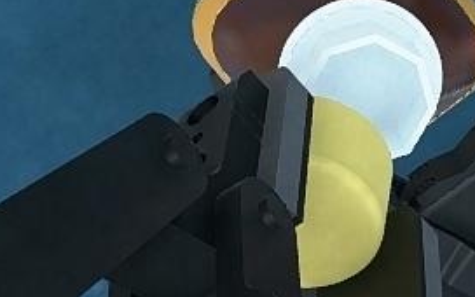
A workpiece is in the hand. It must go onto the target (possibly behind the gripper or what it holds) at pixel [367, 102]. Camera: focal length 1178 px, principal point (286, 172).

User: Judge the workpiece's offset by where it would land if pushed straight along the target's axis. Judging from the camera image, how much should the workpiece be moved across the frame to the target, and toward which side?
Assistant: 13 mm toward the right

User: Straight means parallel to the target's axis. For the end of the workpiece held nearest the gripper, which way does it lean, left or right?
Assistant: left

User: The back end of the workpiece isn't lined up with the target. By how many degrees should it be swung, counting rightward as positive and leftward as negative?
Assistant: +14.1°

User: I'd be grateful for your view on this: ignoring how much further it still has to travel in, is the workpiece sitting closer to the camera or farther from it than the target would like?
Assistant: farther

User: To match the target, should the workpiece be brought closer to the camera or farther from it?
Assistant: Closer

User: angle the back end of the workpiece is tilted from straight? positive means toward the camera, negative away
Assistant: -17.7°

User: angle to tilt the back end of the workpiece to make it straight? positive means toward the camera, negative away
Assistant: +17.7°
